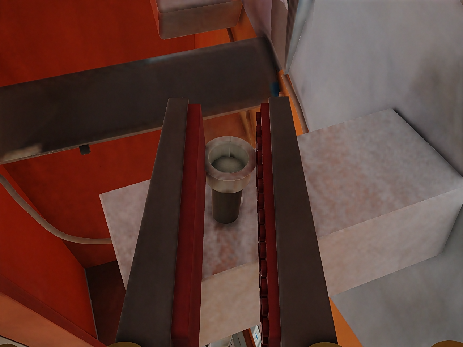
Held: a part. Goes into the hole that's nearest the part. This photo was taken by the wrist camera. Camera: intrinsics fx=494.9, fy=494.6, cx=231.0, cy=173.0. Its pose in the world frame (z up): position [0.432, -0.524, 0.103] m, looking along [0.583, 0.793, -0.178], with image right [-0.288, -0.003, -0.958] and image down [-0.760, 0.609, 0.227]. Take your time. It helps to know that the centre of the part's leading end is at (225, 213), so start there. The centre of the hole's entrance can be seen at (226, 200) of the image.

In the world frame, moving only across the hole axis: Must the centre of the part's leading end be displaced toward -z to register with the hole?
Yes

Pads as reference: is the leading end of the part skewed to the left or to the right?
Left

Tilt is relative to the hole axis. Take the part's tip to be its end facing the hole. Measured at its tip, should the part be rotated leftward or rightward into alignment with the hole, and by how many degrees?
Rightward, 4°

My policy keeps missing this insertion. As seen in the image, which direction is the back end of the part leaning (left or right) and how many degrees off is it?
Right, 4 degrees

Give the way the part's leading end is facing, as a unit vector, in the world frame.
[0.01, 1.00, 0.04]

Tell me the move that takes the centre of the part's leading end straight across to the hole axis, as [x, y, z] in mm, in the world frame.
[6.4, 0.9, -2.3]

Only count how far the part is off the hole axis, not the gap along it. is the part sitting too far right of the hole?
no

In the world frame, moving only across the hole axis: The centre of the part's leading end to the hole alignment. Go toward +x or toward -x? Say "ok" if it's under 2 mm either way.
+x

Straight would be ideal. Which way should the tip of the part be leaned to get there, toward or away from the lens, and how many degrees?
Toward the lens, 7°

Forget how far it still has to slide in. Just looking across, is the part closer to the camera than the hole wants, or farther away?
closer

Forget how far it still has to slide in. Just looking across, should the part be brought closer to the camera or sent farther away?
farther away
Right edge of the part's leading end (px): (238, 213)
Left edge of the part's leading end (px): (211, 213)
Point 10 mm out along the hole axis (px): (225, 178)
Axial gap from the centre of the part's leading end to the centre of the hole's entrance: 1.6 mm
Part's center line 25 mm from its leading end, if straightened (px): (221, 153)
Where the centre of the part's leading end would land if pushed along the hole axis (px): (225, 216)
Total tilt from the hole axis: 8°
